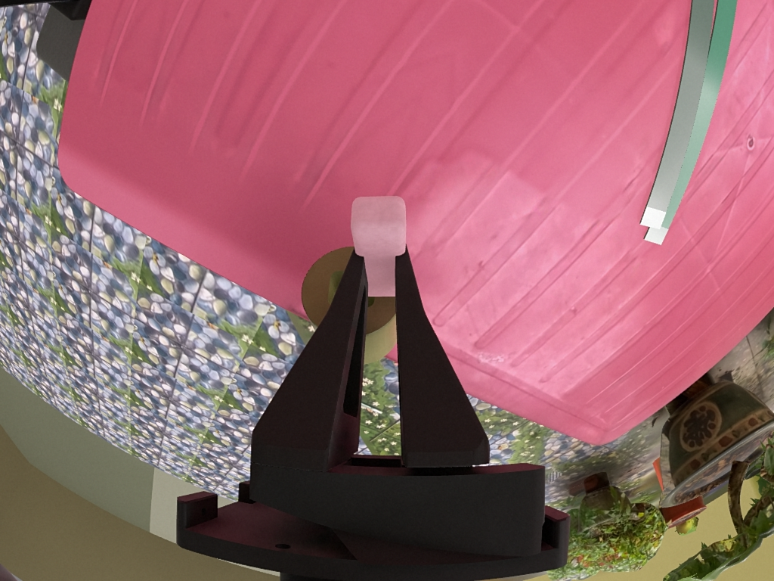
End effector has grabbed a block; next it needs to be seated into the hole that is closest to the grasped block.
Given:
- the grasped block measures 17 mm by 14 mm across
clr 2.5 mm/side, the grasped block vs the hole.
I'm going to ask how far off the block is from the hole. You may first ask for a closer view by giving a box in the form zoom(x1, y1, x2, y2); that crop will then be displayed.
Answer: zoom(280, 180, 490, 390)
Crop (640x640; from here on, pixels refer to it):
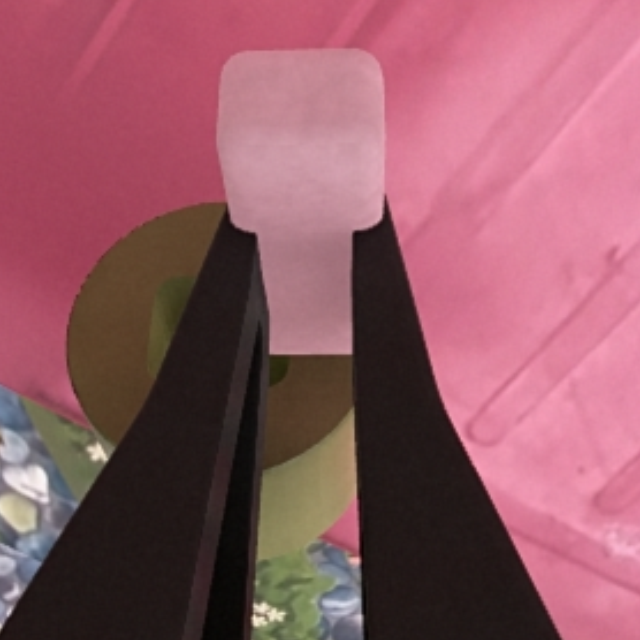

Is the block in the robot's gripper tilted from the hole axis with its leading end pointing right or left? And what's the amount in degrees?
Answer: 1° right

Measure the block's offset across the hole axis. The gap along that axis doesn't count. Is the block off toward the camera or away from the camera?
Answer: toward the camera

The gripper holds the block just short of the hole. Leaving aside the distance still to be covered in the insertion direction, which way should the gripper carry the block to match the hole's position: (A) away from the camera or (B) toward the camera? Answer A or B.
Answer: A

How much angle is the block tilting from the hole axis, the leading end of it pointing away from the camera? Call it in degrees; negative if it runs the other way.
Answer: +1

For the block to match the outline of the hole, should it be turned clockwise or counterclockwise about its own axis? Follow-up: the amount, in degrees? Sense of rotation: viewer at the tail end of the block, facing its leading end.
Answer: 2° clockwise

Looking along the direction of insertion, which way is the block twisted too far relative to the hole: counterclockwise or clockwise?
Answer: counterclockwise
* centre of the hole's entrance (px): (220, 330)
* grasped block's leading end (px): (316, 315)
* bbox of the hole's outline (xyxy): [147, 276, 292, 388]
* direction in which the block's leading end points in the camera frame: [0.03, 0.43, 0.90]
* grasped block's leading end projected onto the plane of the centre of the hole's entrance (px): (317, 362)
